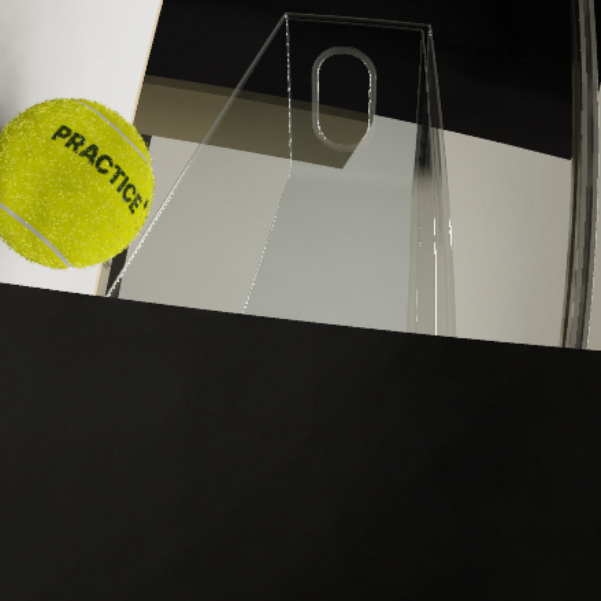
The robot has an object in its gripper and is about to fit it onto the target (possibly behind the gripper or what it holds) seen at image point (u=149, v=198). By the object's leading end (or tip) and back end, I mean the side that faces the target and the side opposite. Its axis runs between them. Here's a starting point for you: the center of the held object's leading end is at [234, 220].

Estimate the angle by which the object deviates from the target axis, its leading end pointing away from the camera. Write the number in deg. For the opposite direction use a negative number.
13
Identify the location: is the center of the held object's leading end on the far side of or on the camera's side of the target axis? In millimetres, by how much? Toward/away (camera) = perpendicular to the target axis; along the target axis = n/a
Can't tell exactly from this view: probably between 1.0 mm to the camera's side and 14.0 mm to the far side. I'd look again from closer, or from another side.
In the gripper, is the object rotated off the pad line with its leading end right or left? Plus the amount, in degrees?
89° left
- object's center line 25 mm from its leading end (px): [299, 225]
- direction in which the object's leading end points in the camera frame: [-0.97, -0.09, 0.23]
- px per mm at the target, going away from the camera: 0.4
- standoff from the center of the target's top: 33.0 mm
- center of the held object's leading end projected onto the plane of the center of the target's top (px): [149, 205]
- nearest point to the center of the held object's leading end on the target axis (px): [235, 213]
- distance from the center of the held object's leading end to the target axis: 3.3 mm
